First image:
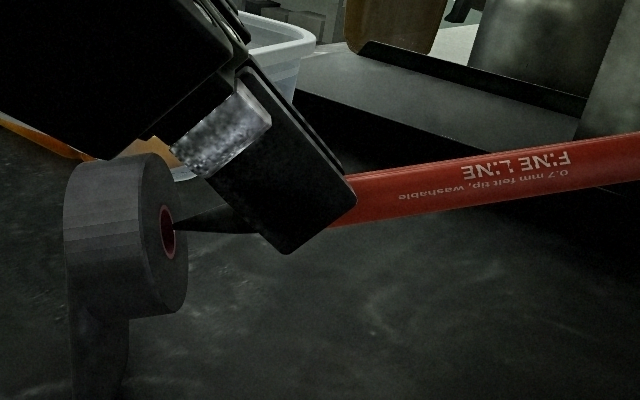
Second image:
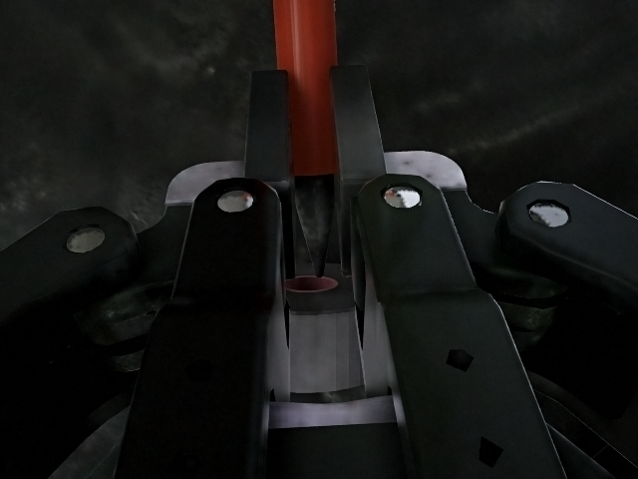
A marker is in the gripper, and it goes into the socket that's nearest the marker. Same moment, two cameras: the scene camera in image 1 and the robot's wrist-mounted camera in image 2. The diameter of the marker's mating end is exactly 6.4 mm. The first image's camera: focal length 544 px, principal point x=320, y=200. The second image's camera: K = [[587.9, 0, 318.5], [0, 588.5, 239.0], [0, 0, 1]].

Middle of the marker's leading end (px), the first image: x=171, y=227
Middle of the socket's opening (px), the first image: x=167, y=231
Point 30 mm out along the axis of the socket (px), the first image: x=290, y=213
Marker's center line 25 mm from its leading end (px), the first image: x=277, y=210
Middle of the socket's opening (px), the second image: x=307, y=283
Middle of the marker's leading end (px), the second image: x=319, y=277
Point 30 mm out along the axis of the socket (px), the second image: x=306, y=144
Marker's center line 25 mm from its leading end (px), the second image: x=312, y=159
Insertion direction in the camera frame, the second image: [0.01, 0.98, 0.20]
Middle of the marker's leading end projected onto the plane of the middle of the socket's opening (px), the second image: x=319, y=286
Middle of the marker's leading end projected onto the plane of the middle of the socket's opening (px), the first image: x=163, y=228
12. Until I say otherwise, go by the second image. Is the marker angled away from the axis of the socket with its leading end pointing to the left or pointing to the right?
Right
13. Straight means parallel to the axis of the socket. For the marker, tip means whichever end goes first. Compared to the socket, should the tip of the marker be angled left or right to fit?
Left.
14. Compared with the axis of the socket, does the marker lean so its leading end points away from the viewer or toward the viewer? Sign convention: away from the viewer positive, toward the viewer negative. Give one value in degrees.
-1
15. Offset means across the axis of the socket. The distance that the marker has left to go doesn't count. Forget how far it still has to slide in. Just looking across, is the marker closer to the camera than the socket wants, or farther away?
closer
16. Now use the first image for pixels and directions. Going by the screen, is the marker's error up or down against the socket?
The error is up on the screen.
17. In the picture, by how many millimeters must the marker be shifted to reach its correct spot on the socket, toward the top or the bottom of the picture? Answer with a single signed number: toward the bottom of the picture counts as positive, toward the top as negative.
+0.9 mm
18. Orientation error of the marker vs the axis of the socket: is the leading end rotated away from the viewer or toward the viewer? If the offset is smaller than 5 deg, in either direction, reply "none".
none
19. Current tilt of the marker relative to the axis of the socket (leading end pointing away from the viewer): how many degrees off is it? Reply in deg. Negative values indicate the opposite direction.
-3
